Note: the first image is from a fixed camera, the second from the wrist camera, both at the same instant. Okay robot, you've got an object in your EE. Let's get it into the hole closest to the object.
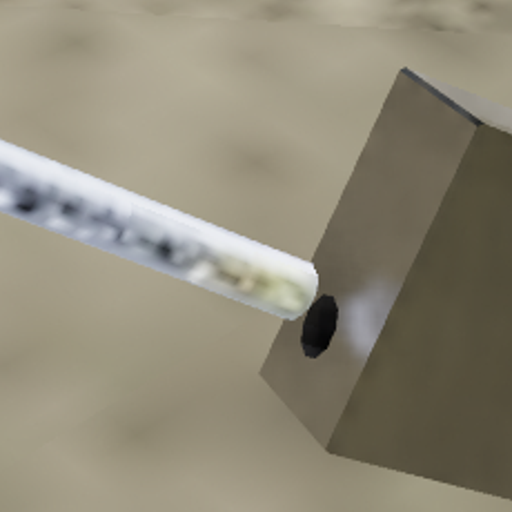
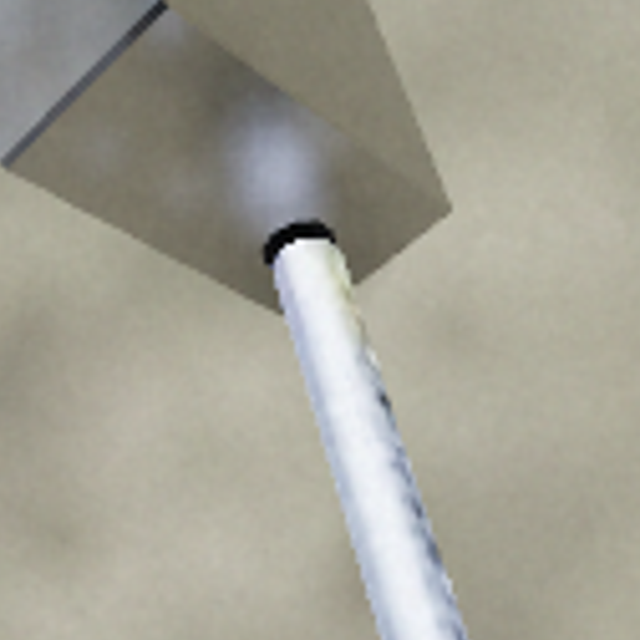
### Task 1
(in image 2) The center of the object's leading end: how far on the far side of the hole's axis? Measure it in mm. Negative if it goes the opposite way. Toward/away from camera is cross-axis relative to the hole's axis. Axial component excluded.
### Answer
-4.1

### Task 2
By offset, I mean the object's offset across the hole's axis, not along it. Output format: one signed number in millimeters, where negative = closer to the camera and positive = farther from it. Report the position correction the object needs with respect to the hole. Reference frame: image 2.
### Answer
4.1

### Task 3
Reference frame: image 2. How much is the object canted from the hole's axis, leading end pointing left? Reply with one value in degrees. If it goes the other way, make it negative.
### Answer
-1.1

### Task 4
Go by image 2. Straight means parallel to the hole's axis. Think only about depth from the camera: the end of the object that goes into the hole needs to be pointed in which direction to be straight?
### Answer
Toward the camera

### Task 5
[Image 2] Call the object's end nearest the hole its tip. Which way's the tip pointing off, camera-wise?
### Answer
Away from the camera.
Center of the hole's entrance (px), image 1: [319, 326]
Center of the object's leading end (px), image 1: [302, 292]
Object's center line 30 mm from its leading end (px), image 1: [46, 194]
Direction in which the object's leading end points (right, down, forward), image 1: [0.73, 0.33, 0.60]
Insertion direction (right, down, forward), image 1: [0.76, 0.28, 0.58]
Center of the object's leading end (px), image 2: [305, 259]
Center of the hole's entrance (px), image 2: [298, 247]
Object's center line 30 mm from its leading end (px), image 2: [394, 544]
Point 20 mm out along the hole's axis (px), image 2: [359, 426]
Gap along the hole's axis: 4.8 mm
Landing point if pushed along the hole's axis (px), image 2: [291, 217]
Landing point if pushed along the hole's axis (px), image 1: [341, 304]

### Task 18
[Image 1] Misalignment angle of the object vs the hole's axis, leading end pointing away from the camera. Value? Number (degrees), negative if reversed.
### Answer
1.8

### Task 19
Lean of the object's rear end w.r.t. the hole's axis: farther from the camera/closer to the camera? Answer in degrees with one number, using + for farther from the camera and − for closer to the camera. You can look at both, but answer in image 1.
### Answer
-1.8

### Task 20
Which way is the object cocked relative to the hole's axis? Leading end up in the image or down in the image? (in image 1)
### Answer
Down

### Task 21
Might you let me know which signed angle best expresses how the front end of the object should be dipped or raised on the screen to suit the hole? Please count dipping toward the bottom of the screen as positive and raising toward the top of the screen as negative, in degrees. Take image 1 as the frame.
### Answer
-3.5°

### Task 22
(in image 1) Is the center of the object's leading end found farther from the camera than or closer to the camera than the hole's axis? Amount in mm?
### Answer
Closer, 3.0 mm
